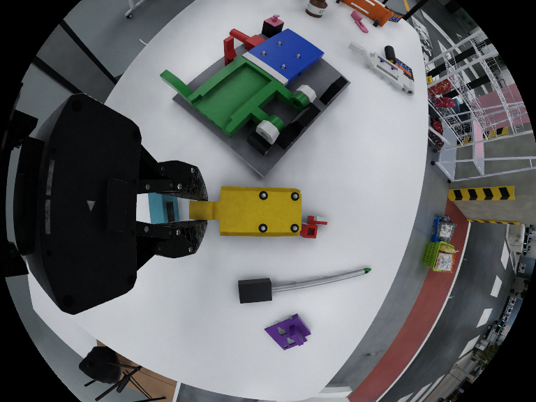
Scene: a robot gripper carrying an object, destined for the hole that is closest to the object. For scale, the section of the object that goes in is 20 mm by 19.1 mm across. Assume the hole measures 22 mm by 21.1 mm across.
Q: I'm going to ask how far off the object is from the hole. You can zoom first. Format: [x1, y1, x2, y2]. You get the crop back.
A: [130, 140, 270, 280]
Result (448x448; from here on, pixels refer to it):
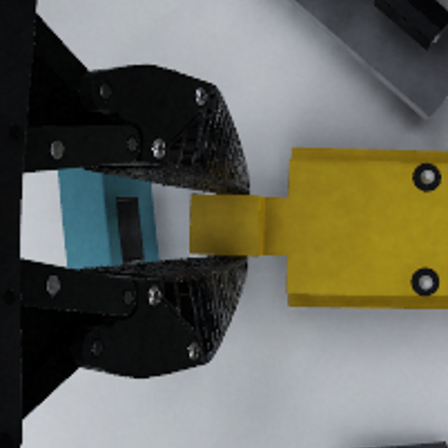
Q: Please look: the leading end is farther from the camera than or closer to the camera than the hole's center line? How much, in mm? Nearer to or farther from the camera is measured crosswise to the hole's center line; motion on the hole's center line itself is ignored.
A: Can't tell exactly from this view: probably between 10.0 mm closer and 0.0 mm. A closer look or another angle would help.
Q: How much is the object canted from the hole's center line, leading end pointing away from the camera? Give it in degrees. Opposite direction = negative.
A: 1.5
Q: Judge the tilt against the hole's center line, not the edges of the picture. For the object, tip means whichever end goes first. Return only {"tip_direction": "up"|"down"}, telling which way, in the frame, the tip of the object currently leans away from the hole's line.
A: {"tip_direction": "up"}
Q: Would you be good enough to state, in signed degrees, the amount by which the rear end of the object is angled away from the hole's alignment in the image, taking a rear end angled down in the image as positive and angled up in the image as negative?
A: +7.3°
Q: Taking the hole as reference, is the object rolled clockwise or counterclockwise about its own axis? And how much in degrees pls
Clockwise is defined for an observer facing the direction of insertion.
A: 3.0° clockwise
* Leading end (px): x=197, y=224
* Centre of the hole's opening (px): x=130, y=230
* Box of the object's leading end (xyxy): [189, 193, 205, 254]
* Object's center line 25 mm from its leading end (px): x=266, y=226
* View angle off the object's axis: 73.8°
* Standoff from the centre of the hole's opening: 26.7 mm
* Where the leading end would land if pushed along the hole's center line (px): x=127, y=231
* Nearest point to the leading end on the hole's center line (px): x=199, y=223
